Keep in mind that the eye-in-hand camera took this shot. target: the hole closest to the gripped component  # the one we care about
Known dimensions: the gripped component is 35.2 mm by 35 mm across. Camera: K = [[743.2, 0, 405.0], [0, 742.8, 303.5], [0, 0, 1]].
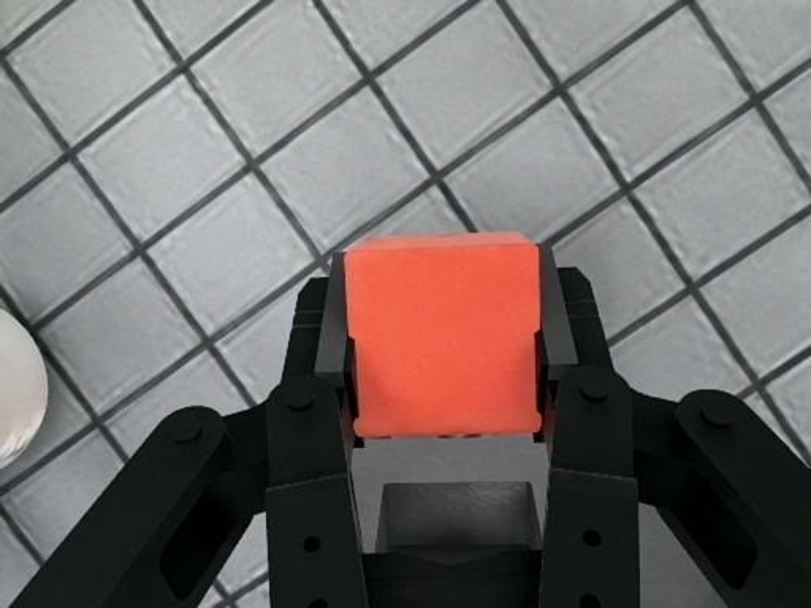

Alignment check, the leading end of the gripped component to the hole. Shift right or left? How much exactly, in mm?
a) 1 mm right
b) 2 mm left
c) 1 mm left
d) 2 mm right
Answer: d

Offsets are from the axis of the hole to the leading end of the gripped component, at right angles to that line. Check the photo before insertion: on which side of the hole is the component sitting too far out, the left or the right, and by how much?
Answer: The left, 2 mm

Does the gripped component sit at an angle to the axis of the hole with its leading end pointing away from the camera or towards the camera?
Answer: towards

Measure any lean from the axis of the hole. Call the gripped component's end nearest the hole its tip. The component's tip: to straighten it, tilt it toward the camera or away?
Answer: Away, by 11°.

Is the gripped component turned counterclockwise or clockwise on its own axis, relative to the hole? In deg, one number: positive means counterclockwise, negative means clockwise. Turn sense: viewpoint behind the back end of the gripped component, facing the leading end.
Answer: 0

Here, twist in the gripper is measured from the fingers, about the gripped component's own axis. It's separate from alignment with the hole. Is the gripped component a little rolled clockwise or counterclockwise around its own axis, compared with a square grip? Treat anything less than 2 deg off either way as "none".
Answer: none

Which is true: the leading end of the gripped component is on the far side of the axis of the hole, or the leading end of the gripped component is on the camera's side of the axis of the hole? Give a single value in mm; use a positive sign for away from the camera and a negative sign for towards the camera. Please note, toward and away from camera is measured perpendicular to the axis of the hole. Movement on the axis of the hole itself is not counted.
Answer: 0

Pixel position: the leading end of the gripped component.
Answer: [447, 408]

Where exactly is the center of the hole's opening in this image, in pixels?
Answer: [458, 528]

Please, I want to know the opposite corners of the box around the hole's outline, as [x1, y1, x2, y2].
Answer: [370, 481, 551, 585]

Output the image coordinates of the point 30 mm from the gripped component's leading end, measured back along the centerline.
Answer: [441, 266]

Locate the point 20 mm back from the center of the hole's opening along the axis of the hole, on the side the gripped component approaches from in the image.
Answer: [456, 450]

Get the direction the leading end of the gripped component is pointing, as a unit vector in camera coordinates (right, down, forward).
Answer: [0.04, 0.99, 0.16]

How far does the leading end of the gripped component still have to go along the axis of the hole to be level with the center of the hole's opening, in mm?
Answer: 30 mm

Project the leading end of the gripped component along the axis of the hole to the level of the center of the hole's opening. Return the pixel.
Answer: [450, 528]

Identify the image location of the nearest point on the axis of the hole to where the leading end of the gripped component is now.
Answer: [455, 408]

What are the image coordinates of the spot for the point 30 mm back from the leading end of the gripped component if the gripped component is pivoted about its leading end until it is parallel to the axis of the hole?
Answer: [443, 273]
